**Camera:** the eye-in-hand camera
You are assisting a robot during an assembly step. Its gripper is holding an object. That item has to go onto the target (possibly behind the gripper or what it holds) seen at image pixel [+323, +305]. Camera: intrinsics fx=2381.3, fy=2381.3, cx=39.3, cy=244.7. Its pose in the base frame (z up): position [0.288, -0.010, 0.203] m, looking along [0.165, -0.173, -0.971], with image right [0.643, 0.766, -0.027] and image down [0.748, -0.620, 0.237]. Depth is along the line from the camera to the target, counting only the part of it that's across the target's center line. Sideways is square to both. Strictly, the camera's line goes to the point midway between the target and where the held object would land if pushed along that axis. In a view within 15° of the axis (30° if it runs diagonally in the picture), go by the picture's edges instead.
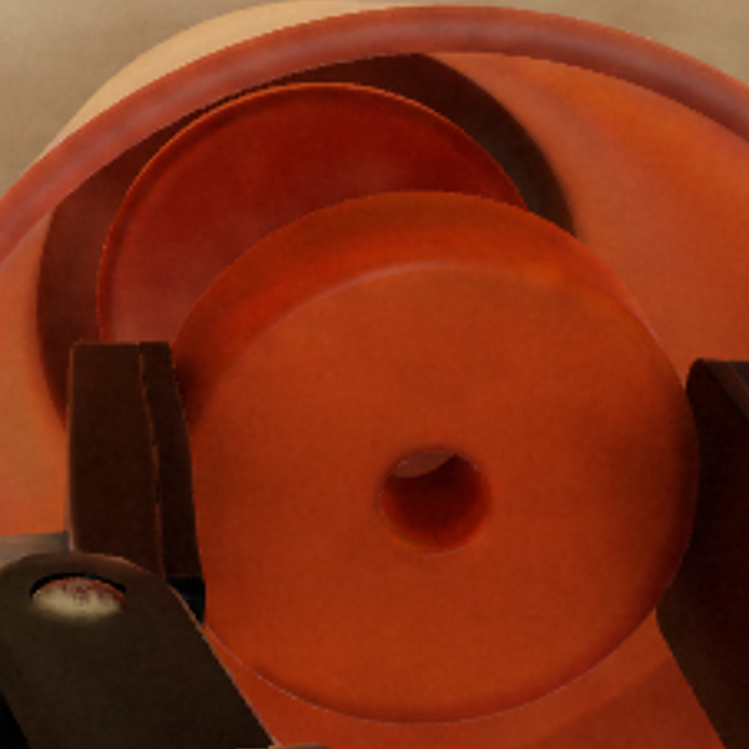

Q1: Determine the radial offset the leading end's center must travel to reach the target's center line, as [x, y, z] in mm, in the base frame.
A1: [-4.0, -1.6, 0.0]

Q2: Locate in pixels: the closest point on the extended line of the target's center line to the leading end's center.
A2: [356, 402]

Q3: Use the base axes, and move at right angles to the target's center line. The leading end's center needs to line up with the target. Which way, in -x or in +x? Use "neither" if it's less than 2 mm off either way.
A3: -x

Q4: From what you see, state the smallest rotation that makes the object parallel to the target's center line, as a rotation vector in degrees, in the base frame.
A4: [-3, -7, 0]

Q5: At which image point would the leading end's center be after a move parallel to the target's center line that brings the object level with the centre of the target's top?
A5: [368, 330]

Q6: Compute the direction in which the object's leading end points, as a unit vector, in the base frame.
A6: [-0.13, 0.05, -0.99]

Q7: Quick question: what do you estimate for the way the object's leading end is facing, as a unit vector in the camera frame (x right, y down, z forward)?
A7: [-0.02, -0.36, 0.93]

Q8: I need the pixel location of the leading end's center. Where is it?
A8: [408, 430]

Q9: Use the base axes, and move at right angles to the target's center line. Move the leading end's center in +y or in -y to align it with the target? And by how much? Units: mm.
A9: -y, 2 mm

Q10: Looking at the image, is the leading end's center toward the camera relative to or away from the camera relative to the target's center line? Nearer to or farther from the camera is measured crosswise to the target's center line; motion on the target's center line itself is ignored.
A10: Away

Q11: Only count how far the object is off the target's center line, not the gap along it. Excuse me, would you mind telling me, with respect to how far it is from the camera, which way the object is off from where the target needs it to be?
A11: Too far from the camera

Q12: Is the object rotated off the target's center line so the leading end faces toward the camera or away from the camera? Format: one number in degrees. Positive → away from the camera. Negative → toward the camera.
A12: -7.8

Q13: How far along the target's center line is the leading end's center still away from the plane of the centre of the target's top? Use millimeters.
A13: 27 mm
